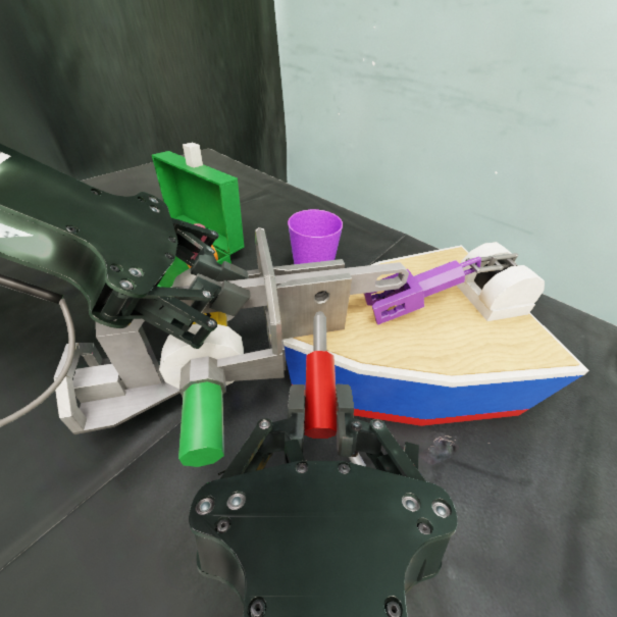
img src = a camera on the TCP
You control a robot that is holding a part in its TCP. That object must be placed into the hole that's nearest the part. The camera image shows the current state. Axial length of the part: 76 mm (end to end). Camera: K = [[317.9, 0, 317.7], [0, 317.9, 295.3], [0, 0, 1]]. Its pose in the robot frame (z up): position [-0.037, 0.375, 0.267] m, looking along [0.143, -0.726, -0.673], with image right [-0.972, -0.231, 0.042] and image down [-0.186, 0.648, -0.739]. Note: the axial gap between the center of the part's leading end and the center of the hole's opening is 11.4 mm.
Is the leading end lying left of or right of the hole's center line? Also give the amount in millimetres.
4.8 mm left
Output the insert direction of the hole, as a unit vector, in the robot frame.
[0.45, -0.89, 0.01]
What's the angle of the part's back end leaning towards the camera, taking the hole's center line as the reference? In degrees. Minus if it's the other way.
-2.1
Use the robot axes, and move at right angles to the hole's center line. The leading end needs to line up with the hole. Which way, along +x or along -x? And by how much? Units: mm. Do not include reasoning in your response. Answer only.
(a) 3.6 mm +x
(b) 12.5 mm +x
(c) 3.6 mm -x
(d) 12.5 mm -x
c
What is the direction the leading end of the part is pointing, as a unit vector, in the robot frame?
[0.24, -0.97, 0.11]
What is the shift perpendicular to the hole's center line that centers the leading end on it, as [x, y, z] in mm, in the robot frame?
[-3.6, -1.8, 3.2]
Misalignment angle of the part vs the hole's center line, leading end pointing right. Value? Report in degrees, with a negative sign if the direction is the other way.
14.2
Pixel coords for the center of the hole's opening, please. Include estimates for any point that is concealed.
x=321, y=297
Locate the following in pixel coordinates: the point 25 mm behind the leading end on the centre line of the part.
x=320, y=345
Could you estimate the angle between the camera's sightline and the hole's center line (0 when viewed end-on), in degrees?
45.3
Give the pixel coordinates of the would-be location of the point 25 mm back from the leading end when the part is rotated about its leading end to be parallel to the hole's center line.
x=329, y=342
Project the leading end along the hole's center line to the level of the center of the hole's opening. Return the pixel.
x=315, y=301
